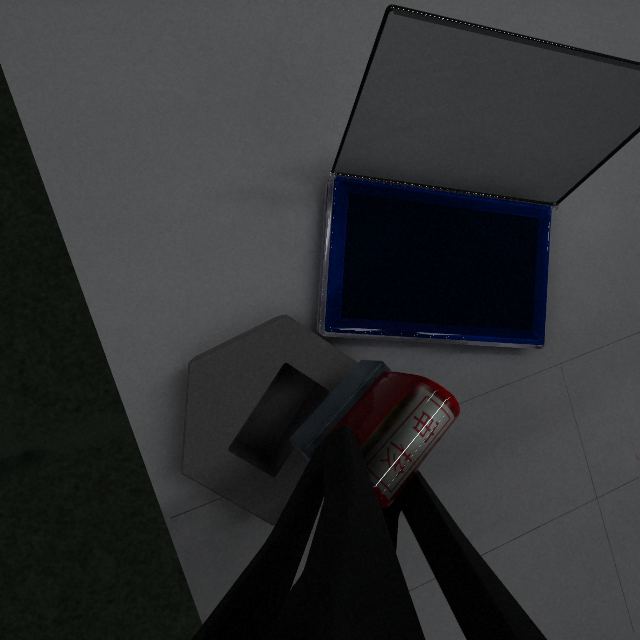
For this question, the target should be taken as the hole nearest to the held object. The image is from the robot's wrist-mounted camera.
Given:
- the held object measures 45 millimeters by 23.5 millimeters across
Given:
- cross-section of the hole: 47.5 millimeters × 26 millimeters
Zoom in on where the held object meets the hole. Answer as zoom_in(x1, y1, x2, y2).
zoom_in(180, 270, 500, 590)
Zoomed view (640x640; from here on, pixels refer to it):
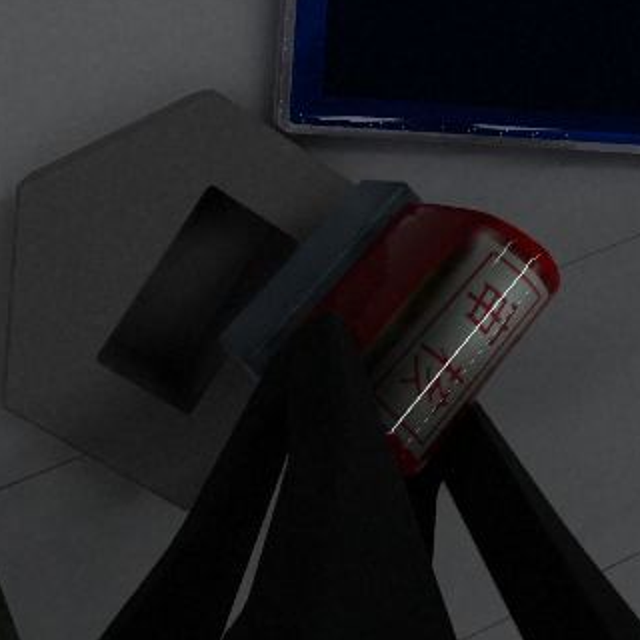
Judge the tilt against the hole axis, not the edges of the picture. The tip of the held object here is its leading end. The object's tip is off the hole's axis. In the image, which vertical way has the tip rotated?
Down
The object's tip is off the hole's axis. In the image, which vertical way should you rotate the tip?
Up
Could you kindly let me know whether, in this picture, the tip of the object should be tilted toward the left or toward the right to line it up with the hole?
The tip should be tilted toward the right.
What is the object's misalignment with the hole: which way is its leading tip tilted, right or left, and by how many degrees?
Left, 7 degrees
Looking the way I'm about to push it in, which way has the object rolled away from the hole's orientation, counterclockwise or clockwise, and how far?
Clockwise, 13°.
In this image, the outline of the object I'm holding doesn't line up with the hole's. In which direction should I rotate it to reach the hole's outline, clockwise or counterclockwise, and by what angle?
Counterclockwise, 13°.
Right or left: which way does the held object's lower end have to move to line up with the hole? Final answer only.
Left
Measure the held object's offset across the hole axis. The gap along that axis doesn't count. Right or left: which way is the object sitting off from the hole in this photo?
right
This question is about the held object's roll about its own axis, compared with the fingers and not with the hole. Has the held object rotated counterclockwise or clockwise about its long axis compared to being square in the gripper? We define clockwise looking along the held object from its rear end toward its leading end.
Clockwise
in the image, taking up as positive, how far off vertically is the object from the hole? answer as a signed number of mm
+6.3 mm
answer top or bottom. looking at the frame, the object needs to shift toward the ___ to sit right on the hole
bottom
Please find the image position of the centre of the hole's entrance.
(199, 299)
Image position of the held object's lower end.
(330, 295)
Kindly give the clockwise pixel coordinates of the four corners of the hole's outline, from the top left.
(210, 183), (300, 242), (189, 416), (94, 360)
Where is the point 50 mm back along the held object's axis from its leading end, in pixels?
(460, 346)
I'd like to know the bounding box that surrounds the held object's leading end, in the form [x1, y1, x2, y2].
[215, 176, 434, 420]
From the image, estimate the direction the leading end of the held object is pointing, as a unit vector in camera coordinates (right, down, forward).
[-0.33, 0.07, 0.94]
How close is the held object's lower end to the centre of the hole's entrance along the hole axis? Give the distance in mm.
Unclear when looking along the axis: probably 24 to 45 mm. A look from the side would help.
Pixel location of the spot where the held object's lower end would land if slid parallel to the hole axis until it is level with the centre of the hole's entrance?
(297, 268)
